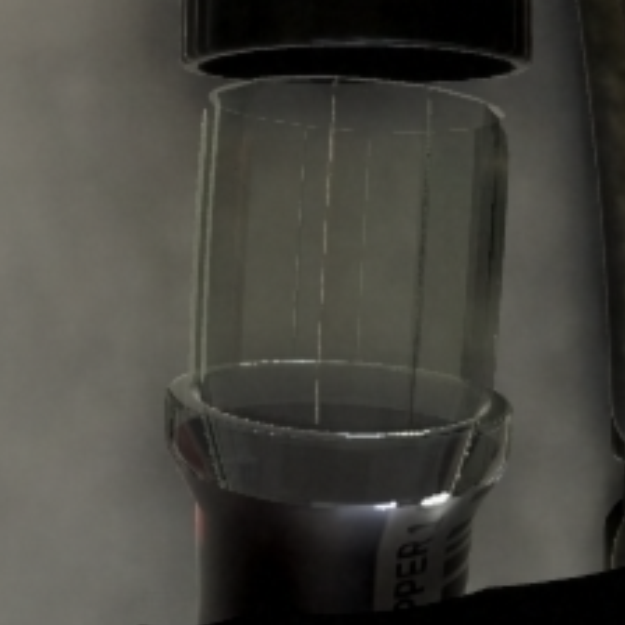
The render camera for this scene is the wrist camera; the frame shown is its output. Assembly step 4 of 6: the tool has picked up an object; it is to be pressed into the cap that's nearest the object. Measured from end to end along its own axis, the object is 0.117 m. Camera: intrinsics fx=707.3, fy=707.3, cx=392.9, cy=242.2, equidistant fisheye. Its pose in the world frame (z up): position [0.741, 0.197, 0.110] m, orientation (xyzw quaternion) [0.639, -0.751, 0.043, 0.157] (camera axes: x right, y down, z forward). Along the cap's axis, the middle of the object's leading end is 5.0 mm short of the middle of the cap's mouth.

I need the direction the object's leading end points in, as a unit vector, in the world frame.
[0.97, -0.23, -0.11]
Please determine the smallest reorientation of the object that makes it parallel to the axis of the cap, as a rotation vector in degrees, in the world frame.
[-1, -5, 5]
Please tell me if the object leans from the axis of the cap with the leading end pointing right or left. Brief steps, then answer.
Leading end at (356, 108)
50 mm back along its center line: (335, 502)
If it were straight, that would be at (359, 485)
The difference has a component of 23.5 px left
At about 7.56 px/mm, that's 23.5 / 7.56 = 3.1 mm
Its tail end leans asin(3.1 / 50) = 4° that way, so its leading end points right
Final answer: right
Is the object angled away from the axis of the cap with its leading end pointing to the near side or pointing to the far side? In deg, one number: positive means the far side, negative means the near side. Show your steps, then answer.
If it were straight, the object would be seen about 87° from end-on
It's seen about 80° from end-on
Its tail end leans 87 - 80 = 7° to the near side, so its leading end points to the far side
Final answer: 7
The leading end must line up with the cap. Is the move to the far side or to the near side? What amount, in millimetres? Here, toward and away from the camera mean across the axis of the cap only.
Unclear from this view: probably between 10.0 mm to the near side and 3.0 mm to the far side. I'd look again from closer, or from another side.
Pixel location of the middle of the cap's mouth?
(356, 68)
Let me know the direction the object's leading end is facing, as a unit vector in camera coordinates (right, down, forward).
[0.06, -1.00, -0.01]
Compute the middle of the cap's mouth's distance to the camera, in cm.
8.8 cm
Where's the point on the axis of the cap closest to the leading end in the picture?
(355, 108)
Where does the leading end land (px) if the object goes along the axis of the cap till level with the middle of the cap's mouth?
(356, 67)
